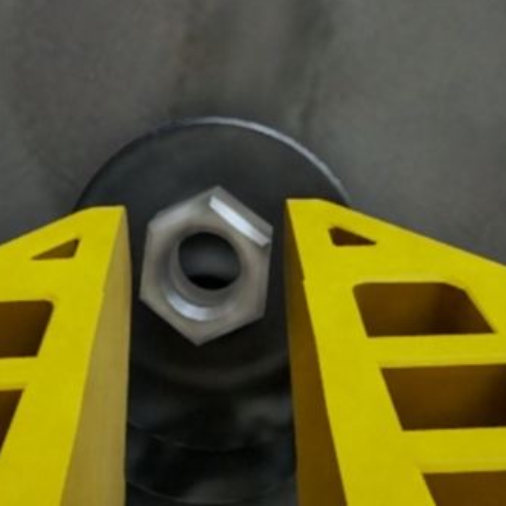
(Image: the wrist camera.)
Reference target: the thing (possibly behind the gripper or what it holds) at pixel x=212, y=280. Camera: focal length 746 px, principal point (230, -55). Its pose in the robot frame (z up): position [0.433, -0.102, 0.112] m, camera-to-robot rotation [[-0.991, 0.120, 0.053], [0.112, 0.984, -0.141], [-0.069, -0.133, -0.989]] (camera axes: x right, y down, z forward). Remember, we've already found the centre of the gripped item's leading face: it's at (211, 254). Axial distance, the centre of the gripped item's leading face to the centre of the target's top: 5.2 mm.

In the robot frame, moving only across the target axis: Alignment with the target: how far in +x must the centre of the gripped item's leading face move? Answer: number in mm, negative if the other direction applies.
+0.9
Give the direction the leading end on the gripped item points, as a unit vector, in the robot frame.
[-0.03, 0.00, -1.00]
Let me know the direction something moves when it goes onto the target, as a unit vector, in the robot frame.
[0.00, 0.00, -1.00]
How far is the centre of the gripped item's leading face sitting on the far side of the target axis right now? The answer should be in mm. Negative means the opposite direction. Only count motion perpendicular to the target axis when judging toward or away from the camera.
-4.7
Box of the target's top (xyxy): [56, 119, 372, 452]
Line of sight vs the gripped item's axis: 17°
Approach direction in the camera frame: [0.07, 0.13, 0.99]
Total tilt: 2°
